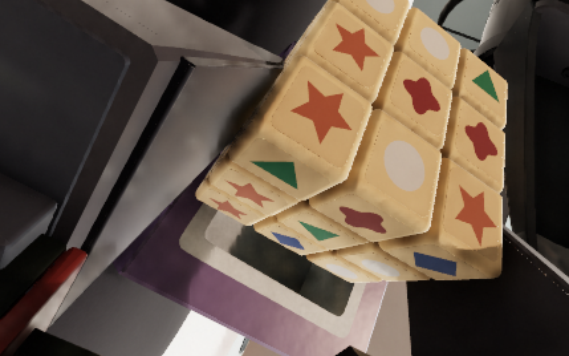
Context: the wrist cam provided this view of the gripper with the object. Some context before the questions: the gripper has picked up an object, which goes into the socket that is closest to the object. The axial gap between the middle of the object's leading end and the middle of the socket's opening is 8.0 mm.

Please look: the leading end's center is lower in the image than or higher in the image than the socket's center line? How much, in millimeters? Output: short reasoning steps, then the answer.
Leading end at [311, 166], socket at [316, 201]
Gap along the axis ≈ 8.0 mm
Pushed straight in, it lands at [300, 168]
Its miss has a component of 34.5 px up in the image
Scale that way ≈ 2.71 px/mm
Offset = 34.5 / 2.71 = 12.7 mm
Final answer: Higher, 12.7 mm

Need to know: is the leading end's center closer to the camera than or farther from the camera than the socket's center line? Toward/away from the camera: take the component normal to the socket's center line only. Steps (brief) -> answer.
Leading end at [311, 166], socket at [316, 201]
Gap along the axis ≈ 8.0 mm
Pushed straight in, it lands at [300, 168]
Its miss has a component of 11.1 px closer to the camera
Scale that way ≈ 2.3 px/mm
Offset = 11.1 / 2.3 = 4.8 mm
Final answer: Closer

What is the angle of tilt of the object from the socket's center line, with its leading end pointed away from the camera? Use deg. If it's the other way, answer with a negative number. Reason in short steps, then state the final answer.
Leading end at [311, 166]
50 mm back along its center line: [399, 109]
If it were straight, that would be at [416, 139]
The difference has a component of 8.5 px closer to the camera
At about 2.78 px/mm, that's 8.5 / 2.78 = 3.1 mm
Its tail end leans asin(3.1 / 50) = 4° that way, so its leading end points farther from the camera
Final answer: 4

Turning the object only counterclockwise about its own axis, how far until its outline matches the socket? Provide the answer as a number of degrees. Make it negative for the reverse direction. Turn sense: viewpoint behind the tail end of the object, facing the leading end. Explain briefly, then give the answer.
Across its leading end, its midline runs from [242, 123] to [373, 204]
Matched to the socket, that would run from [244, 121] to [372, 206]
So it's rolled about 2° counterclockwise
Final answer: -2

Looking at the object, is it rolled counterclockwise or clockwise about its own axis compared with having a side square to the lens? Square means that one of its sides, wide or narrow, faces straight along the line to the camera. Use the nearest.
Counterclockwise

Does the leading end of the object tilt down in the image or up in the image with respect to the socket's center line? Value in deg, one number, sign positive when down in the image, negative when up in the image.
9

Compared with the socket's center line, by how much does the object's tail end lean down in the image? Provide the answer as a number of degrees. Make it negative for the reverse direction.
-9

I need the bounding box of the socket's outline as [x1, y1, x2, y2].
[200, 94, 392, 320]
